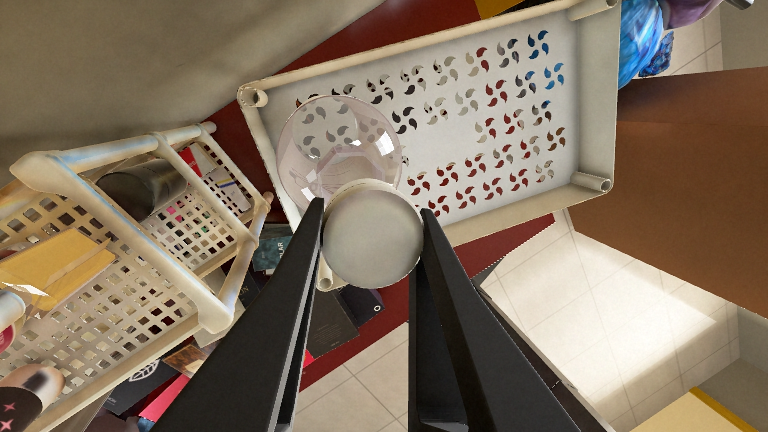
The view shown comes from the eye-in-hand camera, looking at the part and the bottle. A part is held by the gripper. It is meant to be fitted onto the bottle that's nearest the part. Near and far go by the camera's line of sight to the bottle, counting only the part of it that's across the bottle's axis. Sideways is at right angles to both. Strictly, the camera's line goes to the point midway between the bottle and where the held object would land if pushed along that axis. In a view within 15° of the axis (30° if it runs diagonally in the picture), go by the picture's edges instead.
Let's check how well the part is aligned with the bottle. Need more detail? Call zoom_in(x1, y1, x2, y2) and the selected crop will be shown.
zoom_in(250, 150, 440, 340)
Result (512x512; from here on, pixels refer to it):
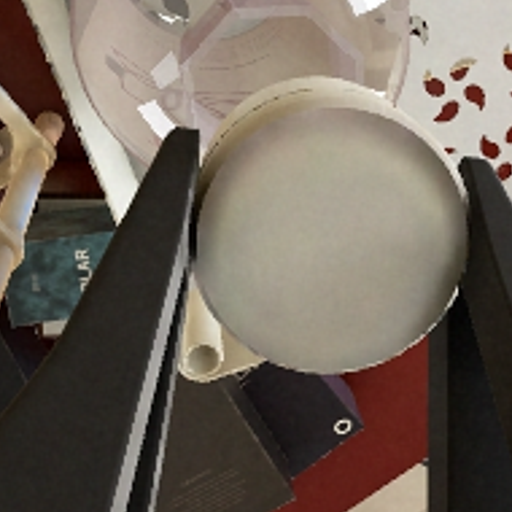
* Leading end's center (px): [316, 194]
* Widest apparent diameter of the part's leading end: 234 px
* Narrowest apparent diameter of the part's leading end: 227 px
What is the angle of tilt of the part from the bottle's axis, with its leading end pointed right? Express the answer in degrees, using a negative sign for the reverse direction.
1.1
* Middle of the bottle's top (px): [276, 98]
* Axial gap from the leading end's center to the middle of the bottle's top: 6.7 mm
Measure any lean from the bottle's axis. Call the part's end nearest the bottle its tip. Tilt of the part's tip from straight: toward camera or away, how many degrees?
Away, 10.7°
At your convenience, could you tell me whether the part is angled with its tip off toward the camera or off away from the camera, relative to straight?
Away
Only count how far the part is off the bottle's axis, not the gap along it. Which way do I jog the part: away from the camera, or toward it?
toward
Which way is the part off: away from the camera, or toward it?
away
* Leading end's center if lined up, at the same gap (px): [283, 110]
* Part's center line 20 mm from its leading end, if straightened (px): [346, 254]
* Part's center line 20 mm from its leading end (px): [329, 228]
